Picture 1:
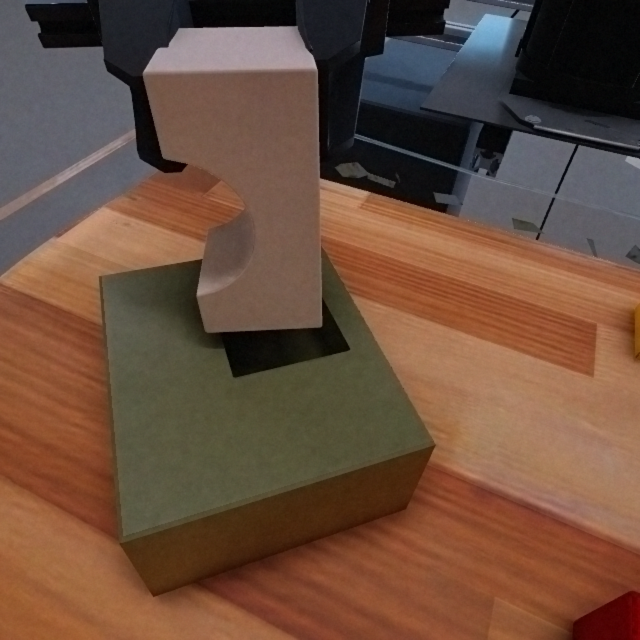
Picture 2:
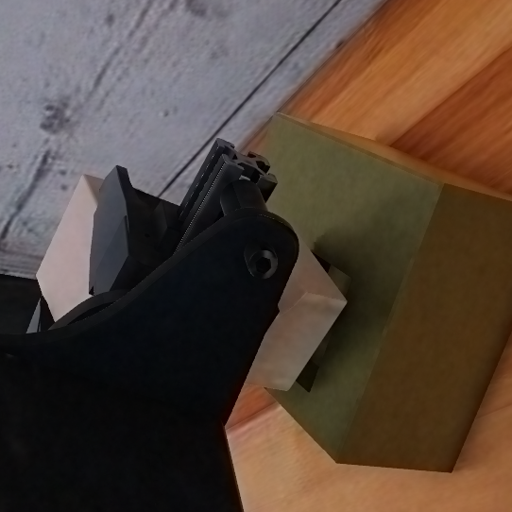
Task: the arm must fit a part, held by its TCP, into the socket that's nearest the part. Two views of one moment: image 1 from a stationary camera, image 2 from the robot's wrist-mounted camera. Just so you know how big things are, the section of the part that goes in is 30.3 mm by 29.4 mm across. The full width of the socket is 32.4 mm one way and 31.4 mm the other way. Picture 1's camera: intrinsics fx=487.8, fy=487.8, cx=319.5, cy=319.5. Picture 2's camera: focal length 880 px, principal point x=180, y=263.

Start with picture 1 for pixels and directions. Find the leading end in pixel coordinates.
x=264, y=294

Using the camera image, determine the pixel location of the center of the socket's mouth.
x=277, y=322

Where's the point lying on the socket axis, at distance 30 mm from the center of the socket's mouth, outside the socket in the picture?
x=277, y=235

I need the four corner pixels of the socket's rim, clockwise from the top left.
x=209, y=296, x=312, y=276, x=350, y=350, x=233, y=378

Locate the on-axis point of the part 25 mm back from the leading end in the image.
x=256, y=216

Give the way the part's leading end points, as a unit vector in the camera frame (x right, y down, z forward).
[0.00, 0.73, 0.69]

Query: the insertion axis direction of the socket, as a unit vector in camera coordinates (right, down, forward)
[-0.06, 0.69, 0.72]

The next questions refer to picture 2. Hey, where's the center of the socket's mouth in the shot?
x=299, y=313

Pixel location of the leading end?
x=293, y=311

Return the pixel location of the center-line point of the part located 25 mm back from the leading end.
x=212, y=295

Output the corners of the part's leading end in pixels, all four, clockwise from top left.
x=298, y=231, x=349, y=301, x=287, y=393, x=244, y=319

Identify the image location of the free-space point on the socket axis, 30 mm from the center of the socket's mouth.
x=200, y=296

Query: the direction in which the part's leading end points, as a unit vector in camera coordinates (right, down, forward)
[0.85, 0.18, 0.50]

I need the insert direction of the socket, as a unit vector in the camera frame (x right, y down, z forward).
[0.88, 0.17, 0.44]

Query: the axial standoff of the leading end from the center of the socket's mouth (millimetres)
6

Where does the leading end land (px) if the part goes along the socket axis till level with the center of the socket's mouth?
x=312, y=314

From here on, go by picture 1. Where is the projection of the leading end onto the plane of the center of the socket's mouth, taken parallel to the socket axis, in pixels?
x=265, y=310

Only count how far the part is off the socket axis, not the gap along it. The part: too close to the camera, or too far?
Too far

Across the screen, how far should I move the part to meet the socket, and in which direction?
3 mm to the right

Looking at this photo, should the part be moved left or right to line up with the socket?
It should be moved right.

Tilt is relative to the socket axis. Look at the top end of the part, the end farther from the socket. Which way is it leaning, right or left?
Left

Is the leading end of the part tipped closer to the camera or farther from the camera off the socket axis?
Closer

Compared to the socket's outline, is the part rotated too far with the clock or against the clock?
with

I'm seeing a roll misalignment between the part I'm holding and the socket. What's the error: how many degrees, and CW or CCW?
15.7° CW

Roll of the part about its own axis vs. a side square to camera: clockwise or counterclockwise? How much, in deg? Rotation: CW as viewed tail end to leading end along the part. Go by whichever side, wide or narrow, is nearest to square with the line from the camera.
4.3° clockwise

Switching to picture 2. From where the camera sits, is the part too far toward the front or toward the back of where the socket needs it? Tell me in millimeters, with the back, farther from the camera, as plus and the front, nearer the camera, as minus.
-6 mm

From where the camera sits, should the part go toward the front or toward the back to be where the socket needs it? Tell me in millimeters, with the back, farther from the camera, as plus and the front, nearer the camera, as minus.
+6 mm

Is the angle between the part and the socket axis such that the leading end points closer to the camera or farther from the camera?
Farther

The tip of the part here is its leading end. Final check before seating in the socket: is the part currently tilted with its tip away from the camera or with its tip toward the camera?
It is tilted with its tip 4.3° away from the camera.
